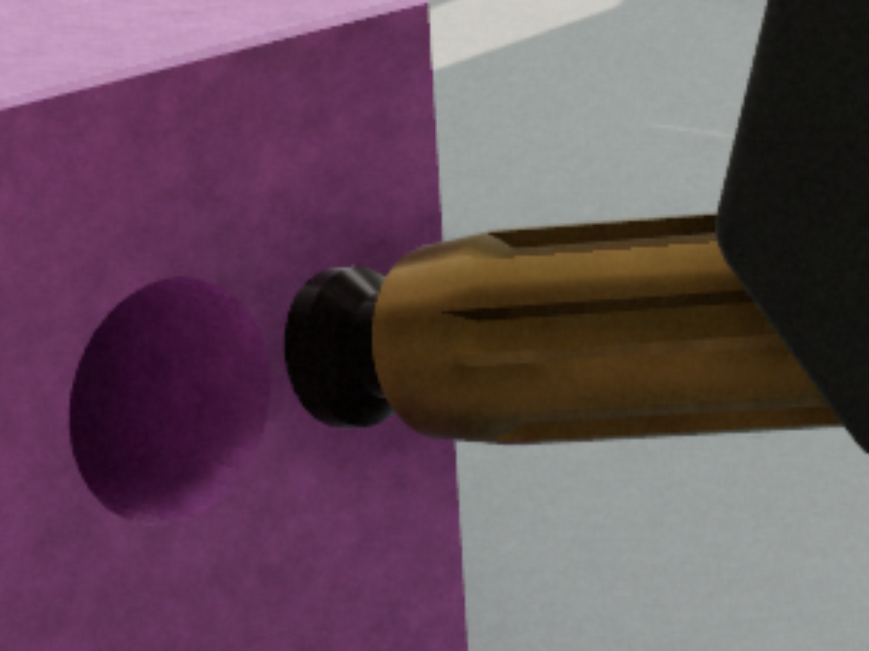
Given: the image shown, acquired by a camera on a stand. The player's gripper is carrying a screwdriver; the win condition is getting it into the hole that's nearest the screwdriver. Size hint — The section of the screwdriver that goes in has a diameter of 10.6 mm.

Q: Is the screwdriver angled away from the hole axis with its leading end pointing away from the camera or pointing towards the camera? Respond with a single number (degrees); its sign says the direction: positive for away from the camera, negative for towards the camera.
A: -5
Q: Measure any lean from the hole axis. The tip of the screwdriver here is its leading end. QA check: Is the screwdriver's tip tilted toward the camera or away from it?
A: The tip is tilted 5° toward the camera.
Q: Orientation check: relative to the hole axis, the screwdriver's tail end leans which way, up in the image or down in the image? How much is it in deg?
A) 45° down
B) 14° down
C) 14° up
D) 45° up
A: C
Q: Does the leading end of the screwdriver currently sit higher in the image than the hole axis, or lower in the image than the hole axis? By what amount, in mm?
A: higher, 4.9 mm
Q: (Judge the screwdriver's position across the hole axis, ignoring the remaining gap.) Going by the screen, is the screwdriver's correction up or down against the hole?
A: The correction is down on the screen.
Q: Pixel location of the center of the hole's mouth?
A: [170, 401]
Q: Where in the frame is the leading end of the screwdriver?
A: [334, 348]
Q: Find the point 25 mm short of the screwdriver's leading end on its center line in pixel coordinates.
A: [715, 323]
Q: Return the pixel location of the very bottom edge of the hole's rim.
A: [134, 522]
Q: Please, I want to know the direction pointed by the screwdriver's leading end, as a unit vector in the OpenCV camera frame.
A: [-0.69, 0.04, 0.72]
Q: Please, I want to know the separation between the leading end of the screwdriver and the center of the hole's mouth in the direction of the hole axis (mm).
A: 12.2 mm
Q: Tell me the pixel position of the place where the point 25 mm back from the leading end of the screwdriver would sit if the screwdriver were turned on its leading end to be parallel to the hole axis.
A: [657, 441]
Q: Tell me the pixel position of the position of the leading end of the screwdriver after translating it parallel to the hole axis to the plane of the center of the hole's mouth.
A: [187, 306]
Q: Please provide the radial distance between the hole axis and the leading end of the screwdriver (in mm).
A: 4.9 mm
